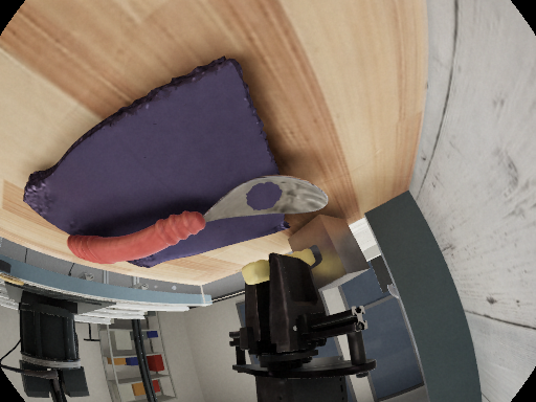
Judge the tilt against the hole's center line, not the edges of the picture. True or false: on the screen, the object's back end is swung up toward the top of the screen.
False

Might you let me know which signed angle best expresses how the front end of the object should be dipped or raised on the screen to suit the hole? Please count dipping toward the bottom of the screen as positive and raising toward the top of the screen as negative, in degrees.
+8°

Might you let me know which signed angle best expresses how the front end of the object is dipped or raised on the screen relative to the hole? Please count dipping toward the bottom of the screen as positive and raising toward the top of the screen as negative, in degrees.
-8°

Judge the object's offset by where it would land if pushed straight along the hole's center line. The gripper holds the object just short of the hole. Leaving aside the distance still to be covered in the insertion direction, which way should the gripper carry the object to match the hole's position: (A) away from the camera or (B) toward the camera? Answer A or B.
B

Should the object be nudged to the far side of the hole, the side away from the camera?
No

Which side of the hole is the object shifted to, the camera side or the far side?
The far side, 2 mm.
